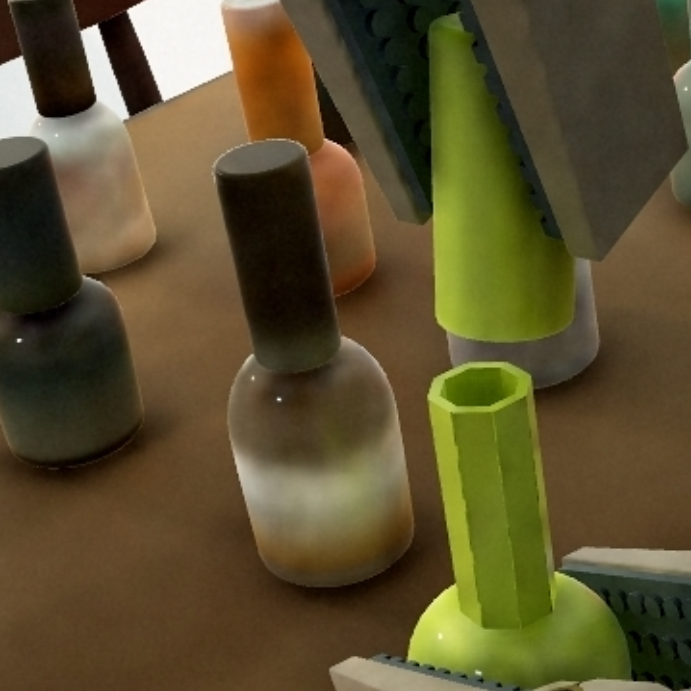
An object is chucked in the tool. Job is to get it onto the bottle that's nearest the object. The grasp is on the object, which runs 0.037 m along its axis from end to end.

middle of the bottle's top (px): (478, 386)
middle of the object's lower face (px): (504, 320)
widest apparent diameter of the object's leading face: 138 px
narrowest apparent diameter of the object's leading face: 45 px
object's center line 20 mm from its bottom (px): (504, 160)
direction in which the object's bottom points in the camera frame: [0.06, 0.93, 0.36]
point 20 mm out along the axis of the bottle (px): (457, 239)
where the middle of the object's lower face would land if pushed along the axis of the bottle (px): (510, 365)
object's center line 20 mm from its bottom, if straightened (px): (484, 170)

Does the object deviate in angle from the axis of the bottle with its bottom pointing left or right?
left

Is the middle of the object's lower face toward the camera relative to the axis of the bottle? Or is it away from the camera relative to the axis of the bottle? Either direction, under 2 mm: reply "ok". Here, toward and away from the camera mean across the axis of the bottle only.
away

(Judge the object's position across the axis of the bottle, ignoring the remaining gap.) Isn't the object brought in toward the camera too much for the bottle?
No

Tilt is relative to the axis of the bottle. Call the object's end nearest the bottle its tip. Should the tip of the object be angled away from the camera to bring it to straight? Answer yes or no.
yes

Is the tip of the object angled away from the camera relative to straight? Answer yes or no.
no
